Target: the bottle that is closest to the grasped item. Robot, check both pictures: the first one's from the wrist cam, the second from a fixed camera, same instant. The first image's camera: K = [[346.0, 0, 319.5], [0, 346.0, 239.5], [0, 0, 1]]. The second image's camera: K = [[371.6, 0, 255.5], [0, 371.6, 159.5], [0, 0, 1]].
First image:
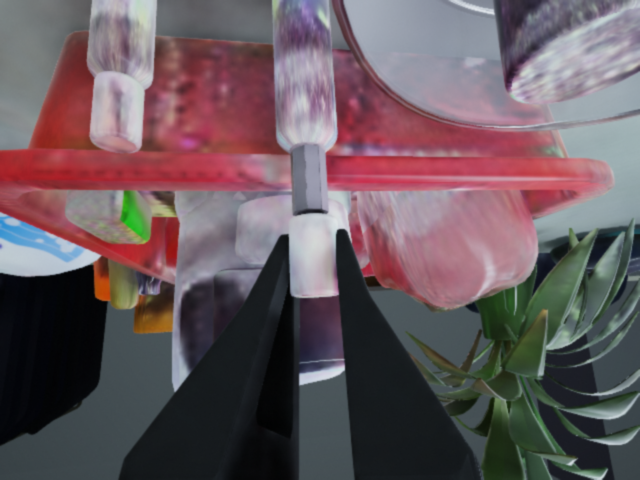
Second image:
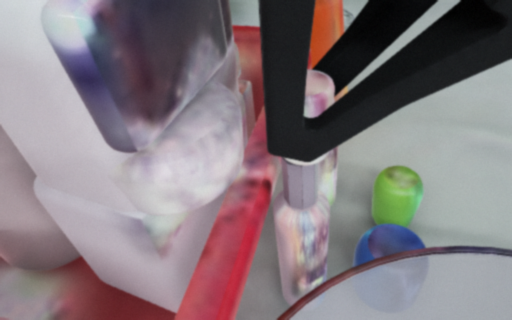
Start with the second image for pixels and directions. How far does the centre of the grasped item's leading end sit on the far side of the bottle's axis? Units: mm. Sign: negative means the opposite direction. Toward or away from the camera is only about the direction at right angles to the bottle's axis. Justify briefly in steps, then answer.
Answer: The second image: leading end at (304, 149), bottle at (299, 153)
The first image: leading end at (313, 219), bottle at (310, 213)
Let g be the gap along the axis, d the offset away from the second image's camera, and s the offset to the right in the second image
s ≈ 1.6 mm
In the second image it looks 1.3 mm out along the axis: 0.73 g + 0.68 d - 0.01 s = 1.3
In the first image it looks 0.7 mm across the axis (right is positive): -1.0 d - 0.05 s = 0.7
Solving: g = 2.5 mm, d = -0.8 mm
=> -0.8

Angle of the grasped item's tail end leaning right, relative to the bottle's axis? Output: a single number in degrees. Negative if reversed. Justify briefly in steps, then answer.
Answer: Leading end at (304, 149)
20 mm back along its center line: (305, 99)
If it were straight, that would be at (303, 100)
The difference has a component of 1.9 px right
At about 3.38 px/mm, that's 1.9 / 3.38 = 0.6 mm
Its tail end leans asin(0.6 / 20) = 2° that way, so its leading end points left
=> +2
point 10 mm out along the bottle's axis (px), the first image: (312, 241)
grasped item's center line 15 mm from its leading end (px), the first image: (314, 262)
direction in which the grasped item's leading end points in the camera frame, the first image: [-0.04, -0.97, 0.22]
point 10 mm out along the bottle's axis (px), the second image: (298, 131)
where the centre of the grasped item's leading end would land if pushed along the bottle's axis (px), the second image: (304, 155)
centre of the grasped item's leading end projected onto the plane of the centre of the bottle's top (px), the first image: (312, 212)

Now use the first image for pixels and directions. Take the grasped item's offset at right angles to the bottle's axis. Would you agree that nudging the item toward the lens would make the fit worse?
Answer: Yes
